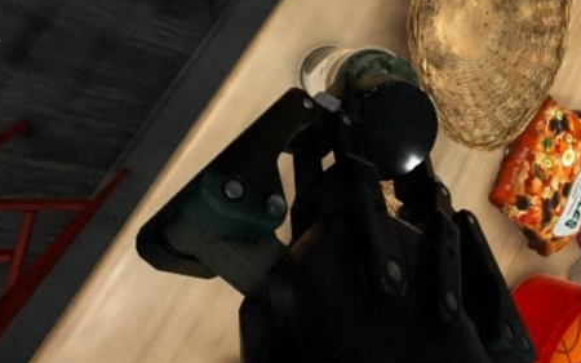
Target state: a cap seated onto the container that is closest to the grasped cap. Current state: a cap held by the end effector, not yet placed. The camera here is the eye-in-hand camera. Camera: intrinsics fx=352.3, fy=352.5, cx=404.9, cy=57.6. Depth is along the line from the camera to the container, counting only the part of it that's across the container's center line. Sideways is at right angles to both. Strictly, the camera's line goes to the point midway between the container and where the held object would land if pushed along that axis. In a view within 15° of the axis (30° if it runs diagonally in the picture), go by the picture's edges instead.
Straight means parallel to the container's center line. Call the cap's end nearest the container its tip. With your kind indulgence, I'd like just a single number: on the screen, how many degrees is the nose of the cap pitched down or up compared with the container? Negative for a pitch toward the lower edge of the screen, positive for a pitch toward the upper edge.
+9°

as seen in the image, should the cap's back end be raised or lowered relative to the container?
it should be raised.

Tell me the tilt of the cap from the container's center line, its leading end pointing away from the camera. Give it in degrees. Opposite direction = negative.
2
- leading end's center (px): (379, 119)
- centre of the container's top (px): (387, 93)
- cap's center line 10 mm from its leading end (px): (385, 126)
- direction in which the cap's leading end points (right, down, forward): [-0.38, -0.17, 0.91]
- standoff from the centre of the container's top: 0.54 cm
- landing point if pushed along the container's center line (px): (375, 117)
